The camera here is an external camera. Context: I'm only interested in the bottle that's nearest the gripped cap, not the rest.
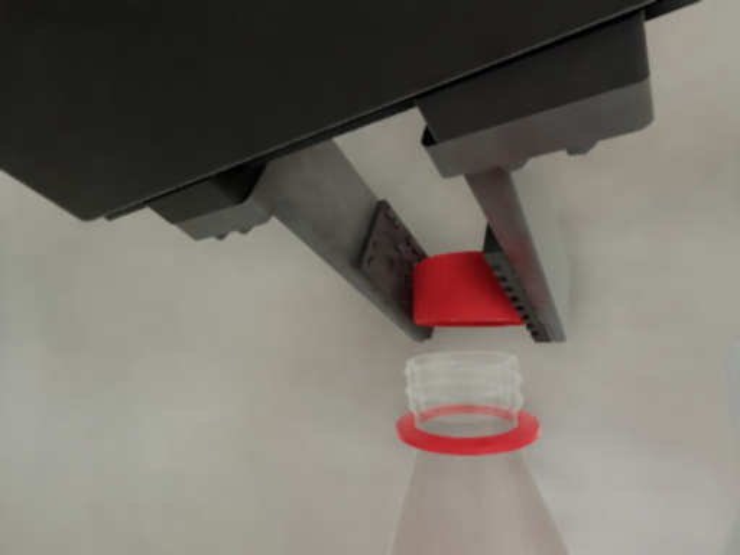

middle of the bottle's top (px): (460, 359)
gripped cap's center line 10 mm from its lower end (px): (471, 286)
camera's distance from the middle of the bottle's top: 10.2 cm
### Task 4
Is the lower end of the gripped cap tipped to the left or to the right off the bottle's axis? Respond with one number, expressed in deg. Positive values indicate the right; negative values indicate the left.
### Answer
-3
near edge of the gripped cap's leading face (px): (473, 319)
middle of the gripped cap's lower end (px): (472, 323)
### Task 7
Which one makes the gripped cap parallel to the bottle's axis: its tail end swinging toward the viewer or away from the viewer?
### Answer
toward
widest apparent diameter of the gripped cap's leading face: 120 px
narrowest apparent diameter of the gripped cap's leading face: 8 px
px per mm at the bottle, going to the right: 4.4
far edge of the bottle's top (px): (460, 351)
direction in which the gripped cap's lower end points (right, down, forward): [-0.01, 0.98, -0.17]
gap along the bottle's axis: 6.9 mm
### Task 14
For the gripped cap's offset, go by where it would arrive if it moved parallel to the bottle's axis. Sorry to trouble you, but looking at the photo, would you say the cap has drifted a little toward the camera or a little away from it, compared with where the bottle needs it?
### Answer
away
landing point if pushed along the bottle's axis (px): (474, 350)
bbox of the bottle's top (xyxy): [405, 350, 517, 370]
